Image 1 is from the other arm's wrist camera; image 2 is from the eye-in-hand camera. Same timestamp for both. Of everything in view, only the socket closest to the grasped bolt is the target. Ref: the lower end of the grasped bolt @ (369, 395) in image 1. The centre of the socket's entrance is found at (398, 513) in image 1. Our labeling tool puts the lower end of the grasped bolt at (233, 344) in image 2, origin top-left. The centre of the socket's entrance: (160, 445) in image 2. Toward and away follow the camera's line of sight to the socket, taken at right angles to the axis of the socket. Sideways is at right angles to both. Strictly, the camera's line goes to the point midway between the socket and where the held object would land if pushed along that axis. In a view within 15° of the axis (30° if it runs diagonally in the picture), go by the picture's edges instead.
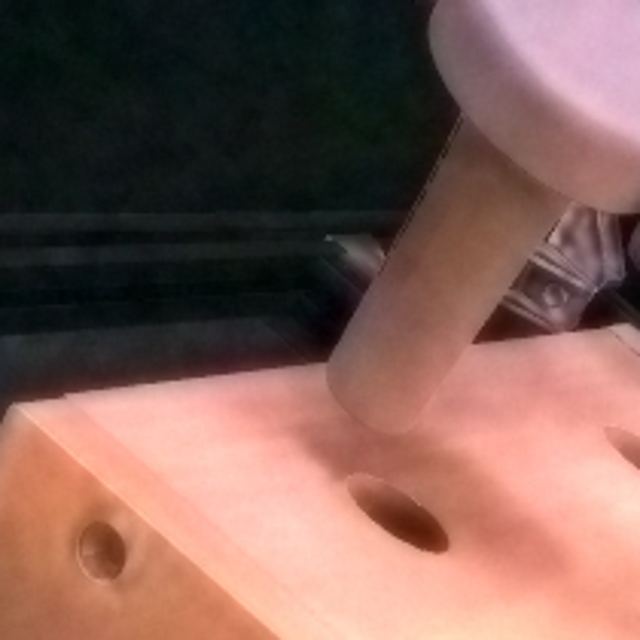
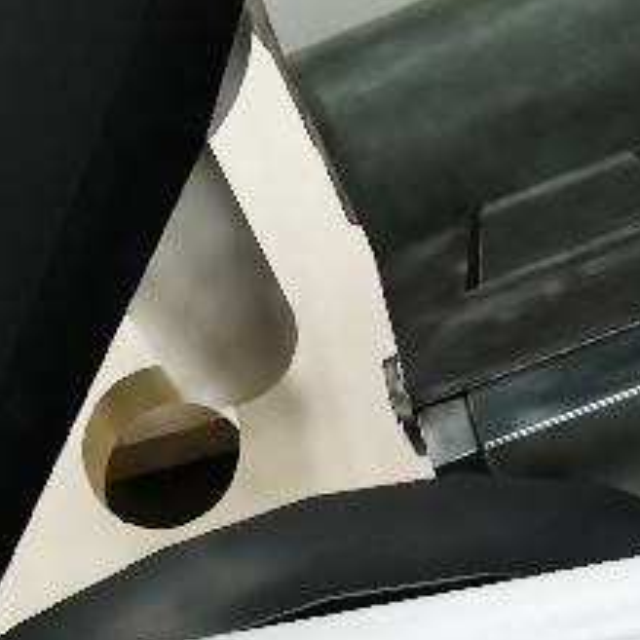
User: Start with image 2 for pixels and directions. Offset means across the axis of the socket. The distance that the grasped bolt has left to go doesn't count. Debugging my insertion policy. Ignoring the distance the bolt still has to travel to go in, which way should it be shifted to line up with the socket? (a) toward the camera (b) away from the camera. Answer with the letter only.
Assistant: a

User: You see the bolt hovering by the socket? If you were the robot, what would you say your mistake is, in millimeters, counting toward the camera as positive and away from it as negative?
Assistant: -1 mm

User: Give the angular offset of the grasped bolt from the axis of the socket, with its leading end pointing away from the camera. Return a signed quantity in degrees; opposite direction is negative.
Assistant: -14.1
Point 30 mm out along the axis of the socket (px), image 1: (513, 316)
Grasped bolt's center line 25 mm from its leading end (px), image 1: (463, 245)
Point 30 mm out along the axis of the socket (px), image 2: (103, 340)
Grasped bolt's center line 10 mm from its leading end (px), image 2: (200, 290)
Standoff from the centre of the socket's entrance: 0.011 m
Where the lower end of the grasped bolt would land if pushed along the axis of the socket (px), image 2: (249, 382)
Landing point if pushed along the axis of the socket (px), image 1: (329, 467)
